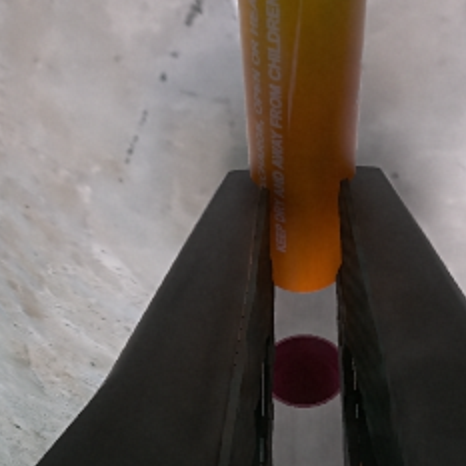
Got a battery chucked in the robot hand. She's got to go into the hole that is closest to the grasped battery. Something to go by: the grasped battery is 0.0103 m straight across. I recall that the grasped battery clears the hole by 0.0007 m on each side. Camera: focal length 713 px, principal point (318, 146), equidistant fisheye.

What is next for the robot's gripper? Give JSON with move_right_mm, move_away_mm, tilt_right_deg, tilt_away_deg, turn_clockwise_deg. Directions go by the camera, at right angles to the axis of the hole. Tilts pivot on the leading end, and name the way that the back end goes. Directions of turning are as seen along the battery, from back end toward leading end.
{"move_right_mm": -0.1, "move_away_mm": 2.3, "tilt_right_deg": 0, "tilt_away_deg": 4, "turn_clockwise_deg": 0}
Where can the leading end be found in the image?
(302, 263)
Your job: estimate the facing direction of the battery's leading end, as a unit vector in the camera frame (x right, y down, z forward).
[-0.01, 0.72, 0.69]
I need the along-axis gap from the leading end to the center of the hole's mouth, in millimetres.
26.0
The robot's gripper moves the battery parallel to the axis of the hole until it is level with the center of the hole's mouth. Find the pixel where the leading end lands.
(304, 383)
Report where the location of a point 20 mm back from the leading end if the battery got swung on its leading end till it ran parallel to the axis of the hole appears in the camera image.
(300, 124)
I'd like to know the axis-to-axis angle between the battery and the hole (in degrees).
5
